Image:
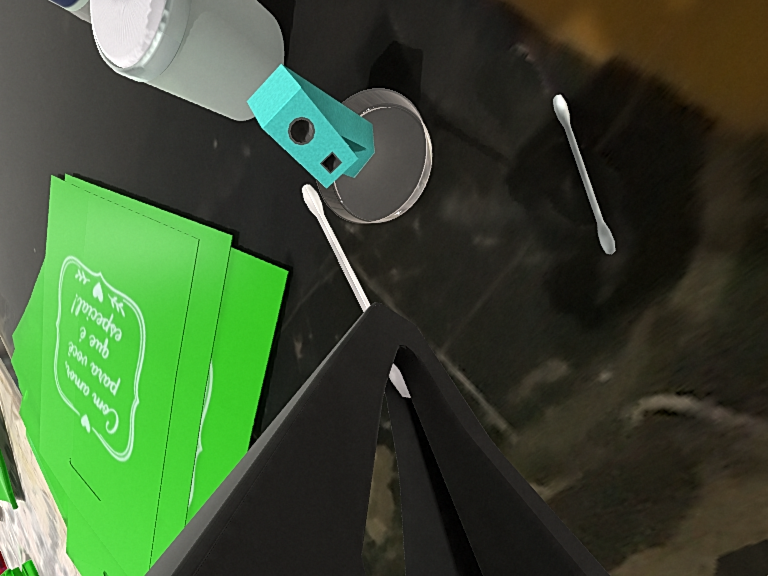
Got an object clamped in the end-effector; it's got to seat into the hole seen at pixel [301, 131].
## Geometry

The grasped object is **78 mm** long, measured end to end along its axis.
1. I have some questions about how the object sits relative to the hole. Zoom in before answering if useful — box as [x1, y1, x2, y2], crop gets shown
[180, 80, 360, 260]
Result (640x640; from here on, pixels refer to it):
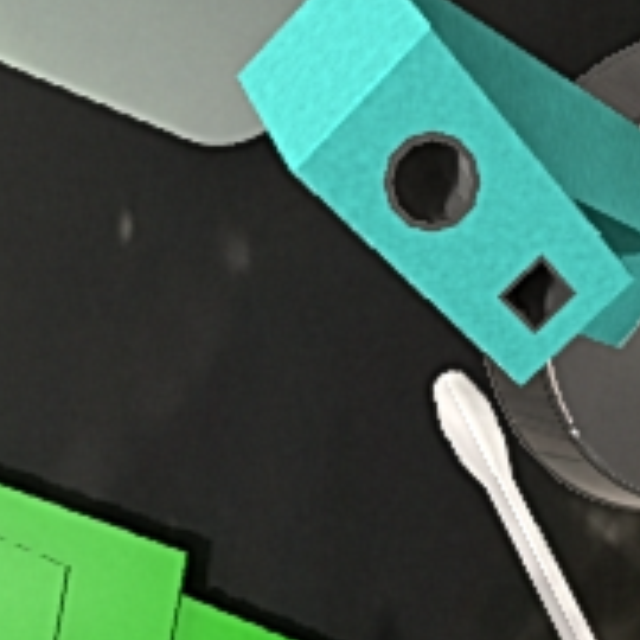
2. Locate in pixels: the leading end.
[447, 379]
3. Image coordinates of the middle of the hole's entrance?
[432, 183]
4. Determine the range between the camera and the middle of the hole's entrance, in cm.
13.8 cm
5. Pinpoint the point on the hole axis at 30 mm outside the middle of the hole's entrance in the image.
[535, 326]
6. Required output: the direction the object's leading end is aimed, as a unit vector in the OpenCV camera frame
[-0.42, -0.76, 0.50]
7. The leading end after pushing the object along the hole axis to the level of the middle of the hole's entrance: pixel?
[369, 248]
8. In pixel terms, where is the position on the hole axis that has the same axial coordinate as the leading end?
[521, 307]
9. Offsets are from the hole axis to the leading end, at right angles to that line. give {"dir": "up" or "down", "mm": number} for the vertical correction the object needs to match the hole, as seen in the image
{"dir": "up", "mm": 5.3}
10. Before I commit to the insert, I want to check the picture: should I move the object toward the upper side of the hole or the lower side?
Move it toward the upper side in the picture.
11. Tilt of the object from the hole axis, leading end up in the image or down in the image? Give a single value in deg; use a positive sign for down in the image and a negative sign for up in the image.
-3
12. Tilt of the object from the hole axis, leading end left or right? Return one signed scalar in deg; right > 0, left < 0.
2
